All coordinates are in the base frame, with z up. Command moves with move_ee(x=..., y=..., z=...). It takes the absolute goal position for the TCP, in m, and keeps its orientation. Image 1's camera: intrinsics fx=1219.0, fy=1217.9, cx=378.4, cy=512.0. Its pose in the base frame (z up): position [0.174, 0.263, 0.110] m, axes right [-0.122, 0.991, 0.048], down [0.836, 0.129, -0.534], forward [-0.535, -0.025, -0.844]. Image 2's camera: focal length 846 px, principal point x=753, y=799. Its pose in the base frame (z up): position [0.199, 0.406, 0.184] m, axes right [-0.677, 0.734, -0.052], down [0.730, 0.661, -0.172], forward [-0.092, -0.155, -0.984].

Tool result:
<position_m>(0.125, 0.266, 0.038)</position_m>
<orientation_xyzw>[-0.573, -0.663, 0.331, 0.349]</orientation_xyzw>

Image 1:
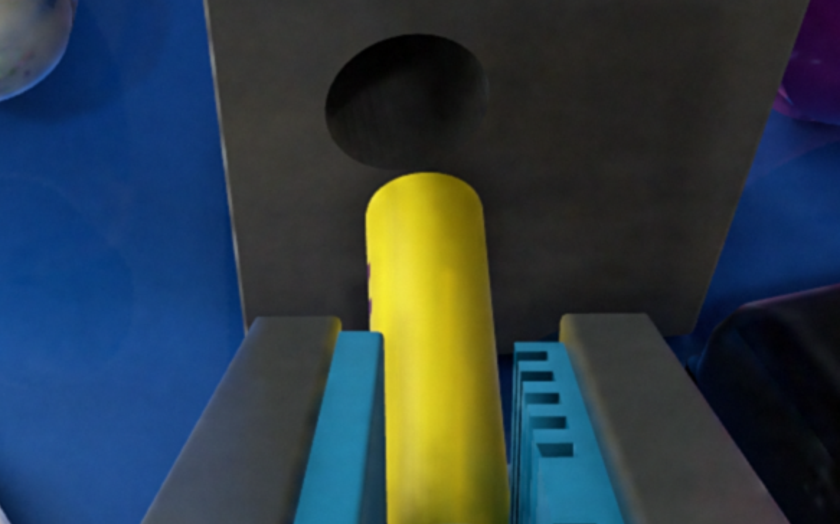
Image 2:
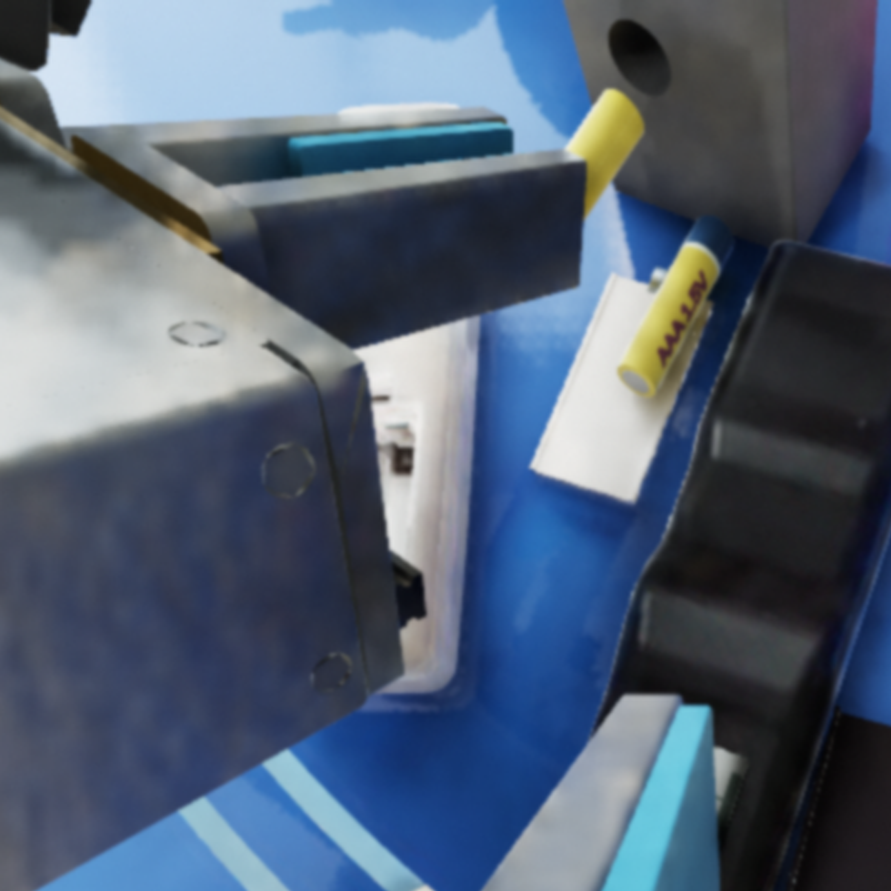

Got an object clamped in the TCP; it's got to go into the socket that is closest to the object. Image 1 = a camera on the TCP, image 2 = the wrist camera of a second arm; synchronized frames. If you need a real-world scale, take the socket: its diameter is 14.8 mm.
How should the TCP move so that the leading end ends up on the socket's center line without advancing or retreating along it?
move_ee(x=0.125, y=0.266, z=0.042)

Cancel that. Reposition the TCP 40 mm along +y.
move_ee(x=0.125, y=0.306, z=0.038)
